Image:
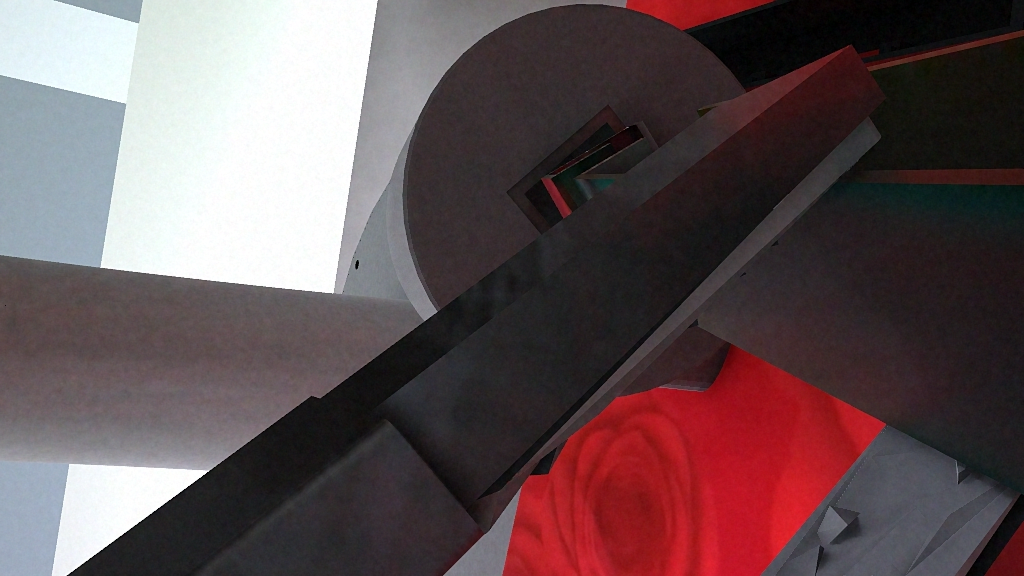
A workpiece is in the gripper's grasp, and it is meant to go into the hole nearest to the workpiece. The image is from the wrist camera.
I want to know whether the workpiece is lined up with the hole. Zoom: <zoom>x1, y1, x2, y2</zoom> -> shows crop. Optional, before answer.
<zoom>440, 80, 750, 390</zoom>
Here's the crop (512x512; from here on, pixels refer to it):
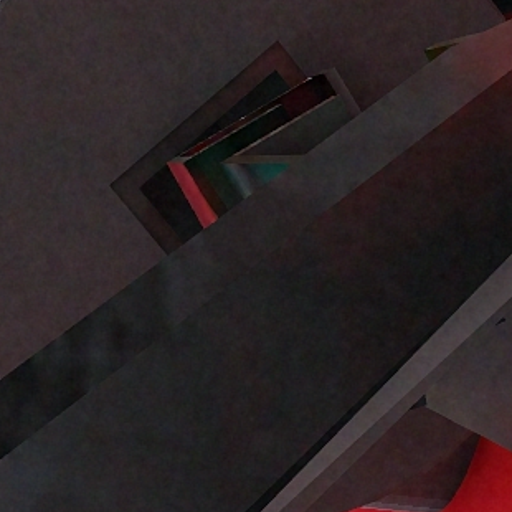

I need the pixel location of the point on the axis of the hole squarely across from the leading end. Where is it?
(276, 196)

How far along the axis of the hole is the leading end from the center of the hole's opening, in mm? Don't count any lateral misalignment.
4 mm

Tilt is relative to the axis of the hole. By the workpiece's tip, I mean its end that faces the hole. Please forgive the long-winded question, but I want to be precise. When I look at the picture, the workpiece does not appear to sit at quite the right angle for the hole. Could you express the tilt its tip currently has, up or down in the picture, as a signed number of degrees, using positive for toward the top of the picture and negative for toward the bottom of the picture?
+5°

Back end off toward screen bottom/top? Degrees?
Toward screen bottom, 5°

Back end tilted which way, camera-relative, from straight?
Toward the camera.

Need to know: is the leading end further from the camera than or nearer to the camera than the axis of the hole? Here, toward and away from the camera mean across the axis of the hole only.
Further

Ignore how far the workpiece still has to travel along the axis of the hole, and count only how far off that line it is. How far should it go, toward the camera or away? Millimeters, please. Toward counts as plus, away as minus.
+2 mm

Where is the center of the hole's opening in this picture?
(266, 200)

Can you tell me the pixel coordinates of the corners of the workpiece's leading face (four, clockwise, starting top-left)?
(166, 162), (323, 70), (407, 227), (254, 318)

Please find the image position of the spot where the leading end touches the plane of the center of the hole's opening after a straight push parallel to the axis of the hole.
(277, 198)

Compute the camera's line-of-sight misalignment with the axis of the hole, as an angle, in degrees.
19

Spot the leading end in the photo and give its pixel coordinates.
(288, 195)

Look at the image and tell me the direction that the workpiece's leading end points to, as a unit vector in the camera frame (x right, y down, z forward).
[-0.12, -0.13, 0.98]

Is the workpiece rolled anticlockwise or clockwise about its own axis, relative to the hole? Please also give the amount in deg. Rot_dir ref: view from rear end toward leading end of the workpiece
10° clockwise

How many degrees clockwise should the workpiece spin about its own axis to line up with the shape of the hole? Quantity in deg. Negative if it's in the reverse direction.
-10

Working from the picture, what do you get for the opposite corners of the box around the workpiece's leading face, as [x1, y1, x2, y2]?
[166, 70, 407, 318]
